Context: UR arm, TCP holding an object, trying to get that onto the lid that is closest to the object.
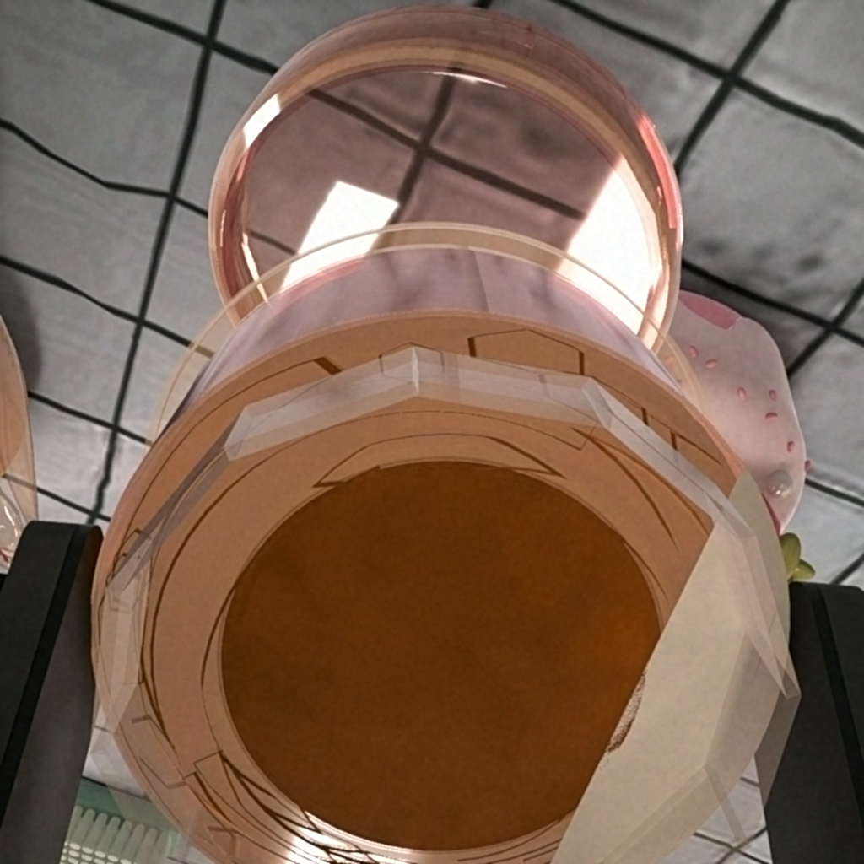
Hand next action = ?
Tilt the object's rear end 6 degrees left and 24 degrees away from the camera, pivoting on its leading end. Move the object 9.5 mm left and 19.6 mm towards the camera. Then slide it straight on.
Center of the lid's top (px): (432, 284)
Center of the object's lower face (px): (432, 500)
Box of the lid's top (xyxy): [206, 49, 675, 462]
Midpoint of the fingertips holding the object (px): (444, 576)
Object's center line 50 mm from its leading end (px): (442, 676)
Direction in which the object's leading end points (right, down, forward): [-0.02, -0.30, 0.95]
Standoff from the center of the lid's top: 26.3 mm
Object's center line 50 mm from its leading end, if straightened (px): (353, 799)
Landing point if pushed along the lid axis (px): (460, 395)
